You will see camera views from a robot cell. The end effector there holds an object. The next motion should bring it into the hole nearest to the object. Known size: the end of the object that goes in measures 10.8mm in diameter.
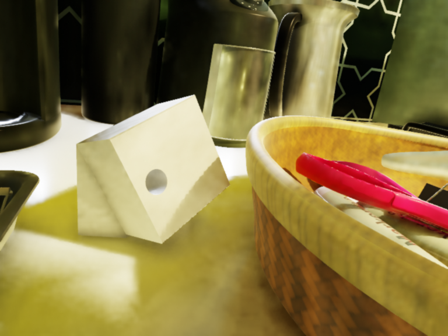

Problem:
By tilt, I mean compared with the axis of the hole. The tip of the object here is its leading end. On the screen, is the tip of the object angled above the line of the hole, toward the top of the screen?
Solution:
Yes
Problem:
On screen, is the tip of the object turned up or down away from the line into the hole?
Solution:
up
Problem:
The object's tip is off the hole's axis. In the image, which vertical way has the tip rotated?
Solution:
Up
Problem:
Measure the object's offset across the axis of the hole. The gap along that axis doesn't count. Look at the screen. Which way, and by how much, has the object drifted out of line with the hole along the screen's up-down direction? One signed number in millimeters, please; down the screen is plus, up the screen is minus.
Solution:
-7.2 mm
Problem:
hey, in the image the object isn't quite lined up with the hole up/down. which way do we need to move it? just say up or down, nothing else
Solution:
down
